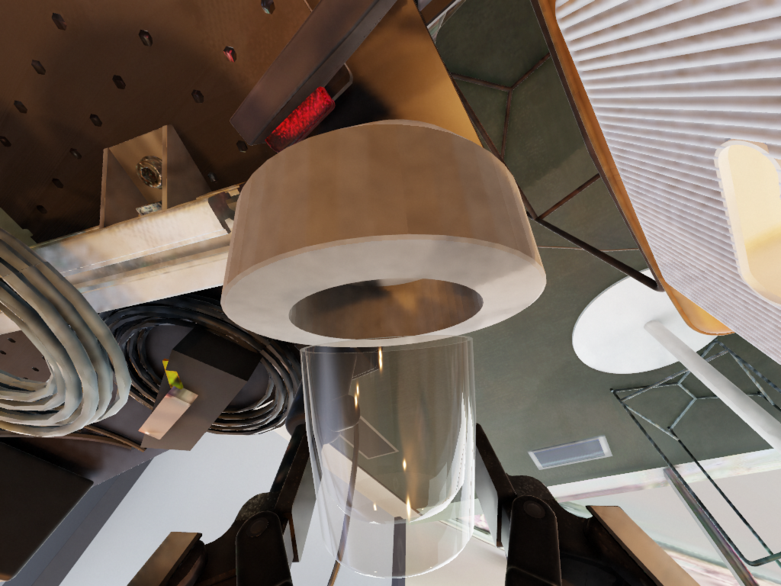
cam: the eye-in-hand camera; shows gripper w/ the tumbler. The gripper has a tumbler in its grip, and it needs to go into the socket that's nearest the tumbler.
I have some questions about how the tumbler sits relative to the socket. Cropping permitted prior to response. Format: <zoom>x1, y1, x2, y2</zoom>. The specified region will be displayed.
<zoom>190, 176, 600, 586</zoom>
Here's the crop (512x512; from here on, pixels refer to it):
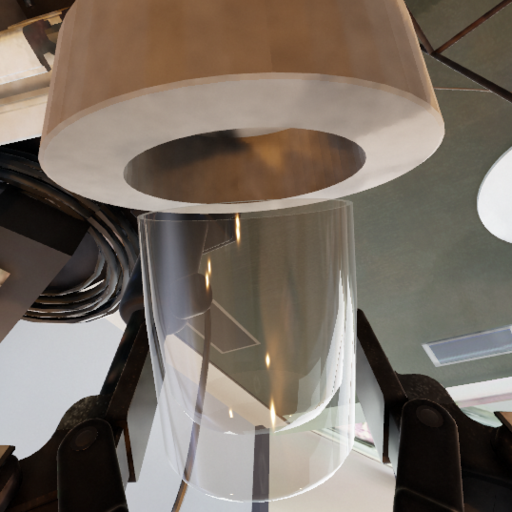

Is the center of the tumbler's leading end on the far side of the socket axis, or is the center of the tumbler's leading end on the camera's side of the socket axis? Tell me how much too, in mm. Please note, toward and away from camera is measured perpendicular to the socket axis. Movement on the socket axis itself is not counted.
13 mm to the far side

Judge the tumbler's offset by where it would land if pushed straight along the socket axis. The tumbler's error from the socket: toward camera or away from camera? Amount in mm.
Away from camera, 13 mm.

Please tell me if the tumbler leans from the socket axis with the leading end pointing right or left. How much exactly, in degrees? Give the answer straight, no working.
0°

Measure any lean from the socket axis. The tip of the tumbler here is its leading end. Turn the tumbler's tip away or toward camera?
away

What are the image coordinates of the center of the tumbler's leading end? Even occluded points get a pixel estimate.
(245, 212)

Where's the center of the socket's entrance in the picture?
(246, 177)

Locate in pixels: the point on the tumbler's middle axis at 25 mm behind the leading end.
(250, 284)

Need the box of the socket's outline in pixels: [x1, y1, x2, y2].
[122, 127, 365, 204]

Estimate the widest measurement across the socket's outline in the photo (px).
243

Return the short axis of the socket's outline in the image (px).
74

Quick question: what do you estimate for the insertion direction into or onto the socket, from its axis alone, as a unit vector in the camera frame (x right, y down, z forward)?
[-0.07, -0.92, 0.37]

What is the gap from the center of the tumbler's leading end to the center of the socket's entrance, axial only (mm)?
9

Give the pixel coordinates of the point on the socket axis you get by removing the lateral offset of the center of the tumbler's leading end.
(248, 204)

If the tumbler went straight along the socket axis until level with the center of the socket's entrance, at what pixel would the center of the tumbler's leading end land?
(244, 187)

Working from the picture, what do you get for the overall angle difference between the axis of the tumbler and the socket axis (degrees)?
7
